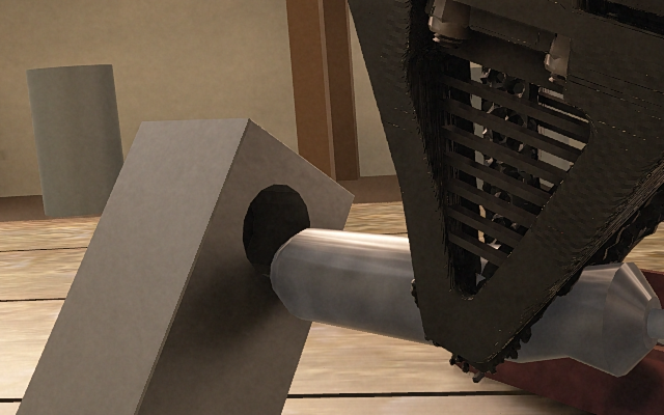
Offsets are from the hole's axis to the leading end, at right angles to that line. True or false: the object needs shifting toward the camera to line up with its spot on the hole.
True
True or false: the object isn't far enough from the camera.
False
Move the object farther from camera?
No
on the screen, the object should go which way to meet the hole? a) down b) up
b
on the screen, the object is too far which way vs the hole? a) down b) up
a
